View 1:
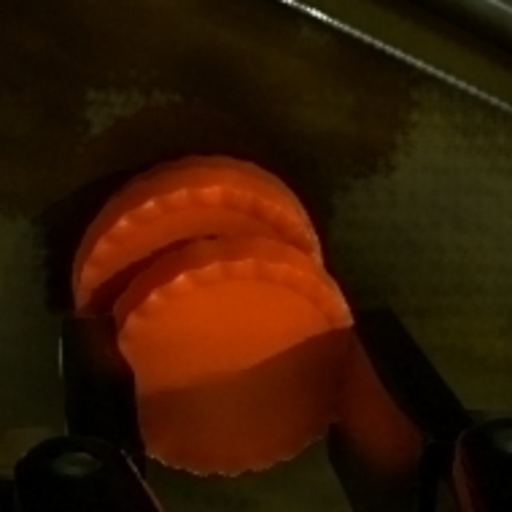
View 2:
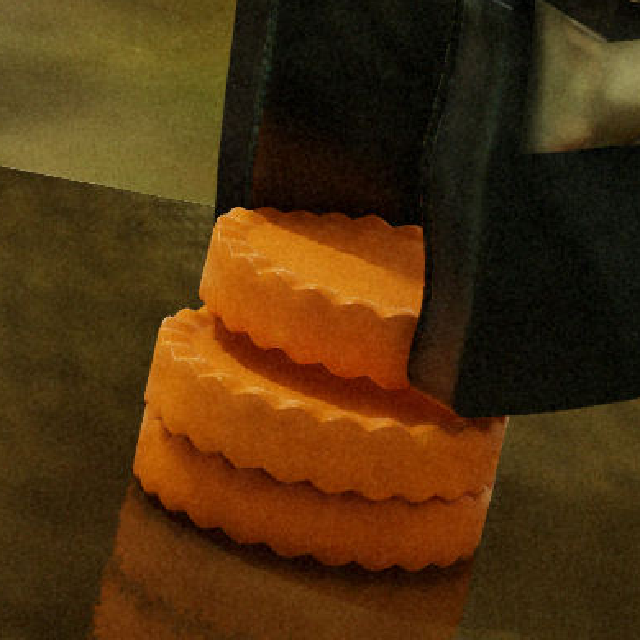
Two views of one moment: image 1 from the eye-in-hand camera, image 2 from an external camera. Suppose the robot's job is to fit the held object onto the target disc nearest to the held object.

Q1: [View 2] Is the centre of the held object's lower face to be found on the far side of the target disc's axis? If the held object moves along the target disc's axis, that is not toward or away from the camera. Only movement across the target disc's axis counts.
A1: Yes
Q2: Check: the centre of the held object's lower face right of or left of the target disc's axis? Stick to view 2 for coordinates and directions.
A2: Right
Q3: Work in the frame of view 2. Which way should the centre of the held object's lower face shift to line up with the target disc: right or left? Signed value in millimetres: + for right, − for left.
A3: -2.4
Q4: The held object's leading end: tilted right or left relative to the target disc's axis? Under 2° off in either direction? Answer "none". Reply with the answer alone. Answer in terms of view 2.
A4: none
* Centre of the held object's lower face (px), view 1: (226, 344)
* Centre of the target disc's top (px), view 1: (201, 302)
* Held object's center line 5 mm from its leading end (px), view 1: (232, 365)
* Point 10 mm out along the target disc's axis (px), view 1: (213, 343)
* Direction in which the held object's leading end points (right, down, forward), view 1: [0.00, -0.35, 0.94]
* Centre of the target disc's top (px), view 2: (336, 363)
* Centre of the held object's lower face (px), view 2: (371, 335)
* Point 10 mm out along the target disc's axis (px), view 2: (361, 256)
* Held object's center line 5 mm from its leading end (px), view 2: (384, 283)
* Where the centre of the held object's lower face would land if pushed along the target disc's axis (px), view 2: (367, 351)
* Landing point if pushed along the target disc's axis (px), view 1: (225, 338)
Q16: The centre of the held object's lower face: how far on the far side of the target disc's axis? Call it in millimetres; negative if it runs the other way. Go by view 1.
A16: 6.1
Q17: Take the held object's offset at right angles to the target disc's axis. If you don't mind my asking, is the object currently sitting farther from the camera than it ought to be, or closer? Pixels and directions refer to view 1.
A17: farther
